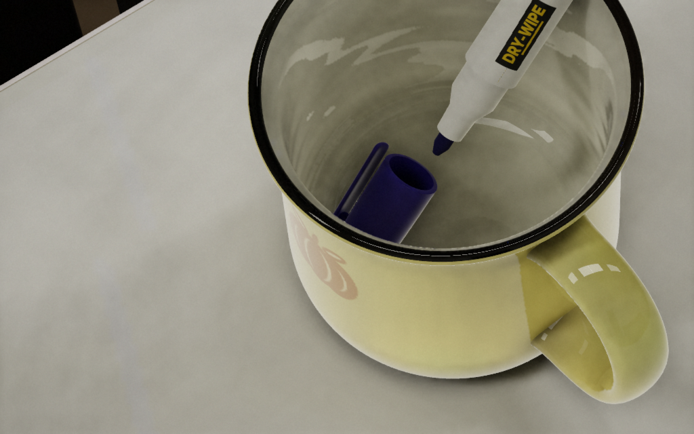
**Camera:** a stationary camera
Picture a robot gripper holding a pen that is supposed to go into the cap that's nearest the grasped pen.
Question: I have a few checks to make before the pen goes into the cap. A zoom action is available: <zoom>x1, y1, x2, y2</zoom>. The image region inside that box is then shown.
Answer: <zoom>340, 50, 500, 210</zoom>
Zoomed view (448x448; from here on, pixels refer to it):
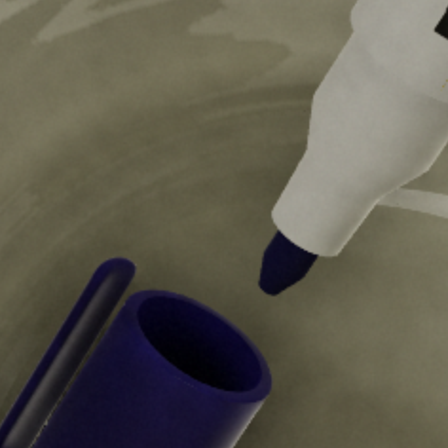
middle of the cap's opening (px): [199, 344]
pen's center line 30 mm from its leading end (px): [431, 41]
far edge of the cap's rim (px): [217, 317]
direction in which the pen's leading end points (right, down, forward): [-0.48, 0.74, 0.47]
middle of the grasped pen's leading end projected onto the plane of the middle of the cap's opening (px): [224, 354]

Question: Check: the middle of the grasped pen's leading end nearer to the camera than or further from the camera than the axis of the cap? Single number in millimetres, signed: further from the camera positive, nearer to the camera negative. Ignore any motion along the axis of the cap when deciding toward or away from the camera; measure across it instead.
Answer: 1

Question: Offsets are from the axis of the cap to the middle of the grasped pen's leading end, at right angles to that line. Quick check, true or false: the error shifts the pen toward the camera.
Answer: False
